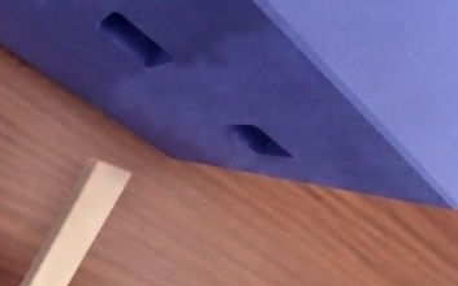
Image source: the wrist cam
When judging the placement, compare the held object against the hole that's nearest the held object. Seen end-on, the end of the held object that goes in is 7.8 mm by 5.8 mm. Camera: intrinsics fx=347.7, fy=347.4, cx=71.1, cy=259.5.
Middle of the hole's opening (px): [133, 42]
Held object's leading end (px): [112, 162]
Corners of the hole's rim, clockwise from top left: [94, 27], [115, 9], [176, 59], [147, 68]
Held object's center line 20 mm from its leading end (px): [65, 250]
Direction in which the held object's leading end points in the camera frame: [0.47, -0.86, -0.17]
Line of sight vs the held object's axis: 83.1 degrees
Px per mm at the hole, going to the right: 5.9
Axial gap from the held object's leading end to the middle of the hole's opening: 18.2 mm
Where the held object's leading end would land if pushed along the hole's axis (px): [162, 72]
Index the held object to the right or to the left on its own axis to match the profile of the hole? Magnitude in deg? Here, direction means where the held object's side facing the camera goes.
Left, 0.9 degrees
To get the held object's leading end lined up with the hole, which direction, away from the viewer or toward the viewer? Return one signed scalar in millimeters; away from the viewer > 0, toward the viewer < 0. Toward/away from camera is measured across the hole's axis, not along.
-4.8
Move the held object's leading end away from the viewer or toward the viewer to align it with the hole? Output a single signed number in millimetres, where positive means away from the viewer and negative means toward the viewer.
-4.8
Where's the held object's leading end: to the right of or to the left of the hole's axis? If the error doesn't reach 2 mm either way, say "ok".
Right
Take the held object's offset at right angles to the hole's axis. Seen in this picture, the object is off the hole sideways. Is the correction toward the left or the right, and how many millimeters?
Toward the left, 7.0 mm
